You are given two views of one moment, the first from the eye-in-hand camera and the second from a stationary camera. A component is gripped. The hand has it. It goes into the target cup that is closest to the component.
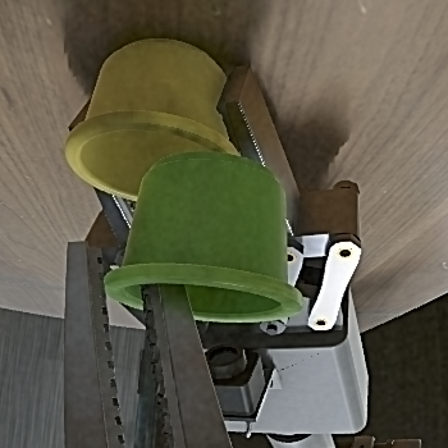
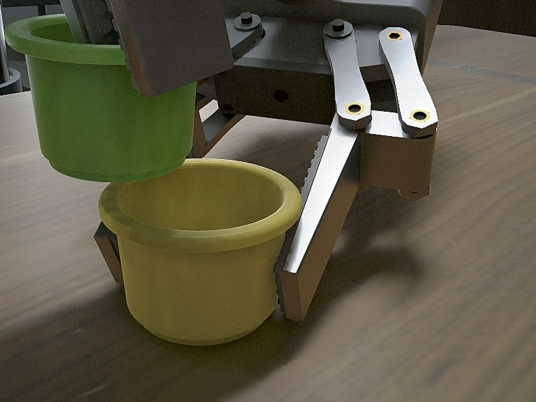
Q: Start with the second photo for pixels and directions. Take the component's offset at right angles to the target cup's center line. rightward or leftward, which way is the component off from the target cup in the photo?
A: leftward

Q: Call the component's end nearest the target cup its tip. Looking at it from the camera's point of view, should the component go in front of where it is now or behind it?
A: front

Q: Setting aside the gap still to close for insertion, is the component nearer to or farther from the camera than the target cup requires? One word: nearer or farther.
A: farther
